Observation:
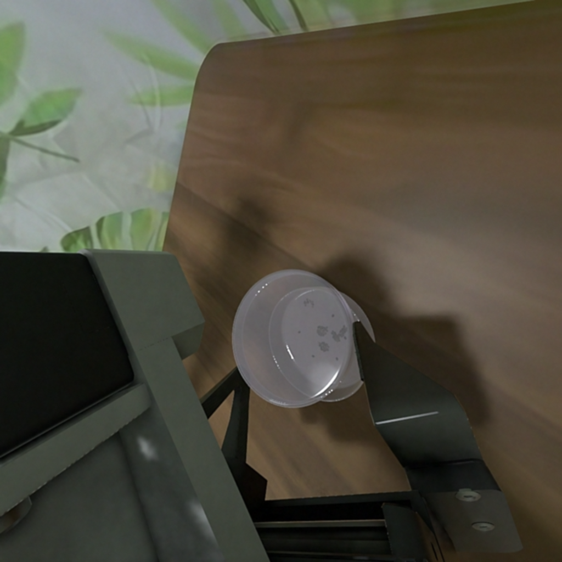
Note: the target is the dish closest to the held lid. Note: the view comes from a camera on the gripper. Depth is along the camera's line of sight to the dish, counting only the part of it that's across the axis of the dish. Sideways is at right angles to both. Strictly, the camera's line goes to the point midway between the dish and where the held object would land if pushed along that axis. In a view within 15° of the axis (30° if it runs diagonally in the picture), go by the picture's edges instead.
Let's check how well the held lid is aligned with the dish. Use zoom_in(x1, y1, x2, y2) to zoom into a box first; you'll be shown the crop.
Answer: zoom_in(200, 210, 440, 450)
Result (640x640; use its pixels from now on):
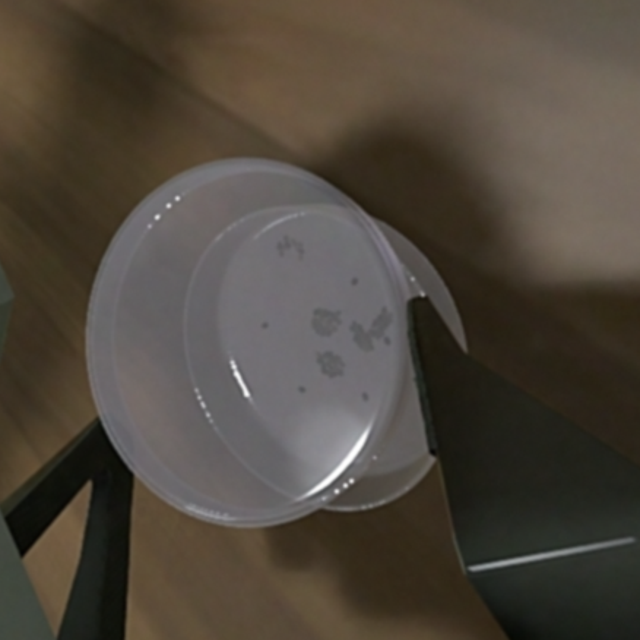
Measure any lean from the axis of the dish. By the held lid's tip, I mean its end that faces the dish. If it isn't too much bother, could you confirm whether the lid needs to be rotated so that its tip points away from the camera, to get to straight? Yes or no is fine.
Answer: No
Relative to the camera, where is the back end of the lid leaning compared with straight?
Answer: Toward the camera
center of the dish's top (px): (295, 355)
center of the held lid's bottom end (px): (242, 327)
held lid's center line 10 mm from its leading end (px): (226, 326)
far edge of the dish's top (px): (197, 399)
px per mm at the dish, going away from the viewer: 2.8
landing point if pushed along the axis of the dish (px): (275, 313)
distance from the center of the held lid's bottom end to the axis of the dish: 13.2 mm
